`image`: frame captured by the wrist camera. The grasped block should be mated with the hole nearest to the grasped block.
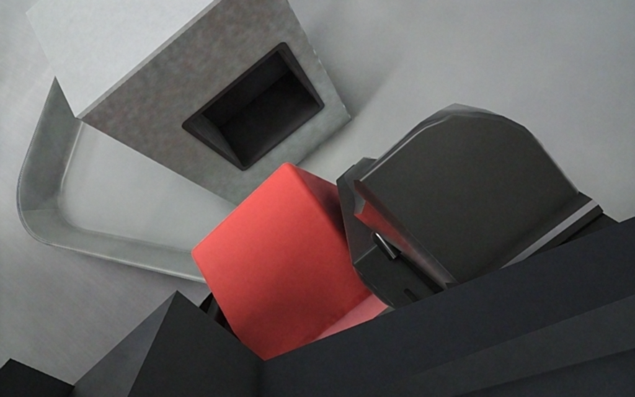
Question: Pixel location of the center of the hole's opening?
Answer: (261,115)
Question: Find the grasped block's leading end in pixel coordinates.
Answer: (272,215)
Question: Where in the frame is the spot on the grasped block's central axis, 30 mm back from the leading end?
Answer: (331,303)
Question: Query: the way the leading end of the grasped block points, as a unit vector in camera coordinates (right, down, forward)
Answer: [-0.54, -0.74, 0.39]
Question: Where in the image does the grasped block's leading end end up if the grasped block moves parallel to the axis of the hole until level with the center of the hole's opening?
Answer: (215,128)
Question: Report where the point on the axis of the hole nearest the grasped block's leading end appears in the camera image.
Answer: (320,196)
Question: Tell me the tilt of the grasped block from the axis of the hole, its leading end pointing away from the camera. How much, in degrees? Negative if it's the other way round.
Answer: -1.1
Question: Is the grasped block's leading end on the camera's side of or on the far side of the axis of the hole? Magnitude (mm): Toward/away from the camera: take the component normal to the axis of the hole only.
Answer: Camera's side, 7.7 mm
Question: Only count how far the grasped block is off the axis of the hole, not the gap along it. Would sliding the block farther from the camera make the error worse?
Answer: No
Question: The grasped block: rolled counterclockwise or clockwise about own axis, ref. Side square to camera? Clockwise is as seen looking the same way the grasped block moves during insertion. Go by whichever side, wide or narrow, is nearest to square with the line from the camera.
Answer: Counterclockwise
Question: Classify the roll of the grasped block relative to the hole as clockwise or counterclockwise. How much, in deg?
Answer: Counterclockwise, 9.4°
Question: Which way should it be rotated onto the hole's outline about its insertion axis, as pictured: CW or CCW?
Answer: CW
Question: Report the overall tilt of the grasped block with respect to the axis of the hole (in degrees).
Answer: 1.1°
